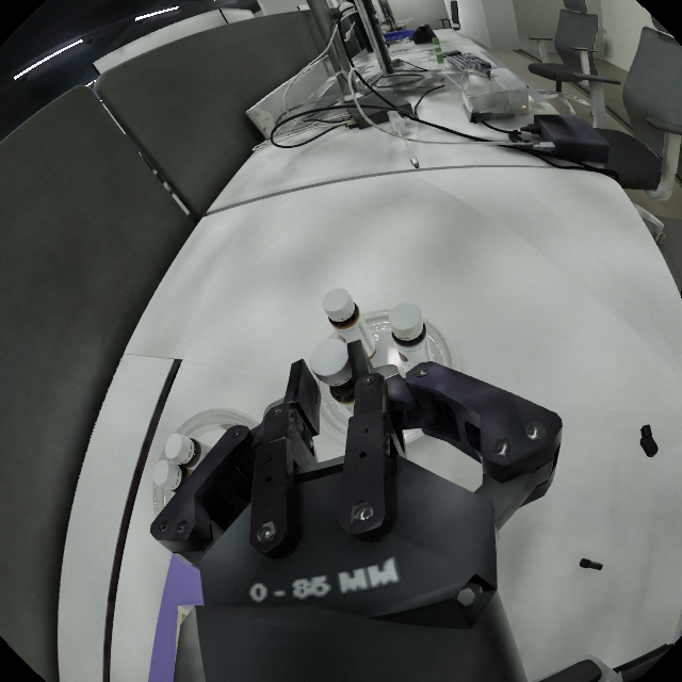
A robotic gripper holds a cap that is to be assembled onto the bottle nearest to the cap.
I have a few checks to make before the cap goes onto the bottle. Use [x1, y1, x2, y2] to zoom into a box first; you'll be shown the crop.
[290, 340, 400, 450]
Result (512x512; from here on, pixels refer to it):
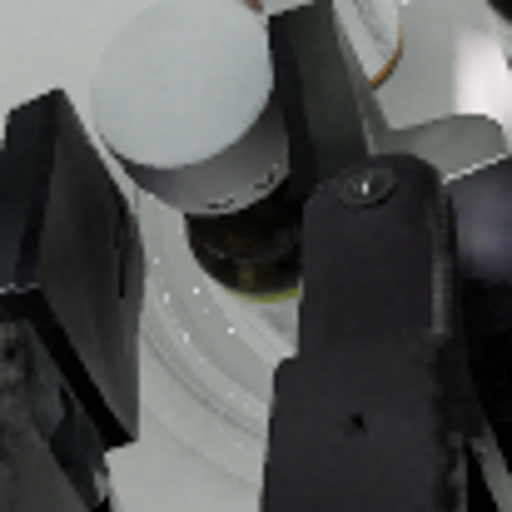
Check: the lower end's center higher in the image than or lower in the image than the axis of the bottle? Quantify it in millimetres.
7.2 mm lower
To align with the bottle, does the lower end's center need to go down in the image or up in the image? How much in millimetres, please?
7.2 mm up
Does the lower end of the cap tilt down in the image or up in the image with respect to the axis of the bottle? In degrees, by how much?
0 deg
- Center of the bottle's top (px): [243, 184]
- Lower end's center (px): [218, 133]
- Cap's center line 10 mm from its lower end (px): [190, 92]
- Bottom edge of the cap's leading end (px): [217, 216]
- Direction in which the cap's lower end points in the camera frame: [0.29, 0.51, 0.81]
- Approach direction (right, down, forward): [0.32, 0.50, 0.80]
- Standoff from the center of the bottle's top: 28.8 mm
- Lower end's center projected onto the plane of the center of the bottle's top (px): [292, 227]
